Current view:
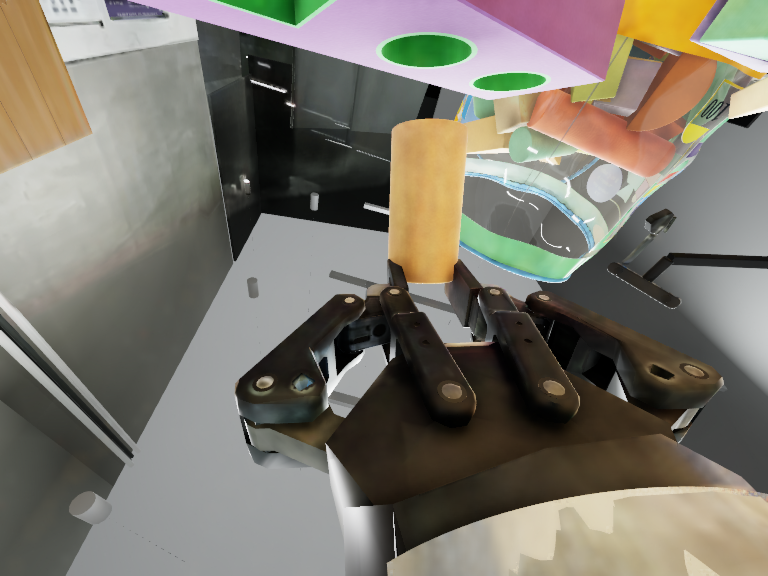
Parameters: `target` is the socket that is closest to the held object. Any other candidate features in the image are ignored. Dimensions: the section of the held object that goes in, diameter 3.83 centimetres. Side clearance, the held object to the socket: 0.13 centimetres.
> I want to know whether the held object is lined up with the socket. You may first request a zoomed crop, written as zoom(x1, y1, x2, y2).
zoom(240, 0, 620, 380)
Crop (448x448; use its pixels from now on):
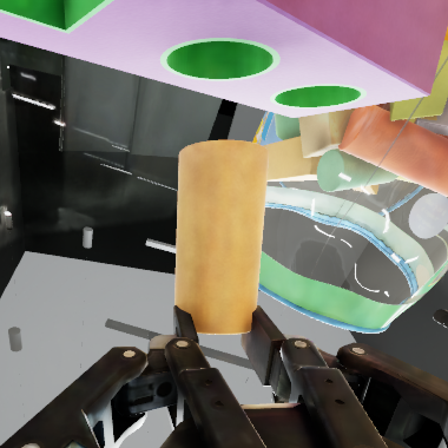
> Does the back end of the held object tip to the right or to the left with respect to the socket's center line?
Right
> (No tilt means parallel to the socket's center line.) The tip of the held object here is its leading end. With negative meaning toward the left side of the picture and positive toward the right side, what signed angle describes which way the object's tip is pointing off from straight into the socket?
-1.5°
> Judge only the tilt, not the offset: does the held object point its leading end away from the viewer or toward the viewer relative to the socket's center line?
Away
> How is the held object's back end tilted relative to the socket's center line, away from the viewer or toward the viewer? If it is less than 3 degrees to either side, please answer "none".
Toward
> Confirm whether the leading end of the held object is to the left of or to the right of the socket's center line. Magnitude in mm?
4.4 mm right
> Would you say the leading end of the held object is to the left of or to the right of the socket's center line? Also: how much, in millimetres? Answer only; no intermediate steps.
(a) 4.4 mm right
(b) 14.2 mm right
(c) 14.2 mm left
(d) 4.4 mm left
a
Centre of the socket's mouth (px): (219, 62)
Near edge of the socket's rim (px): (219, 40)
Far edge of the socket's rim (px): (218, 79)
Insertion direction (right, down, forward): [0.03, -0.93, -0.37]
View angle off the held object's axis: 75.6 degrees
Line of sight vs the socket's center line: 73.7 degrees
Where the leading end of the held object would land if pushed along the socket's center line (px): (230, 65)
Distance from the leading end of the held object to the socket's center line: 5.3 mm
